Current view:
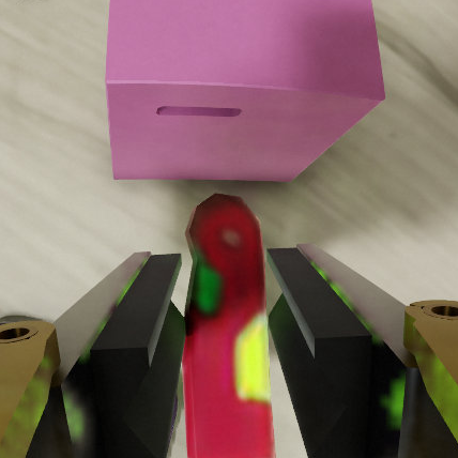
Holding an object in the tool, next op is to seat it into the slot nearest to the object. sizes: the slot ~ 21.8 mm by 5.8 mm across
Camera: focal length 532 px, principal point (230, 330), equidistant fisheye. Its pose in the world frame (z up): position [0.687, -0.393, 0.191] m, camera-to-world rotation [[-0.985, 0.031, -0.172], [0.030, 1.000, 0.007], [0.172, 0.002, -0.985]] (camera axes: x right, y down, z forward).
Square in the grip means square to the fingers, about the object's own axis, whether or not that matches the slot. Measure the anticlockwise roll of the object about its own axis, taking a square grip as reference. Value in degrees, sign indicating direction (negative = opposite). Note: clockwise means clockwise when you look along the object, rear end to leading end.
-21
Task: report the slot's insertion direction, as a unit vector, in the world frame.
[0.00, -1.00, 0.00]
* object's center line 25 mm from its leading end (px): (227, 289)
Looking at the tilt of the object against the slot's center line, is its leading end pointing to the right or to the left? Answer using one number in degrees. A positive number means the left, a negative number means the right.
1
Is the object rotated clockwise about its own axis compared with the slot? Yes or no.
yes
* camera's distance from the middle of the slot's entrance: 13.9 cm
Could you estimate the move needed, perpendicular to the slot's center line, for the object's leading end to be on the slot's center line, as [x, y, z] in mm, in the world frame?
[6.8, 0.0, 7.0]
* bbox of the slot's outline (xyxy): [155, 106, 242, 116]
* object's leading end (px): (223, 194)
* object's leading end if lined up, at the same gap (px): (200, 187)
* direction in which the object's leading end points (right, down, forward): [-0.04, -1.00, -0.02]
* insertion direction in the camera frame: [-0.03, -1.00, -0.01]
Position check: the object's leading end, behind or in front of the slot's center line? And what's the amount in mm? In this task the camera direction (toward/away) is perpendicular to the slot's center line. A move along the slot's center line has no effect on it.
behind, 8 mm
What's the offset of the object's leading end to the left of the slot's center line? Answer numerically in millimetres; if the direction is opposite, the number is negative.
-6
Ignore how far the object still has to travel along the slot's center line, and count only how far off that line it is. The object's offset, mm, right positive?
6 mm
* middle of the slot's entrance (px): (199, 111)
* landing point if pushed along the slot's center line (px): (221, 122)
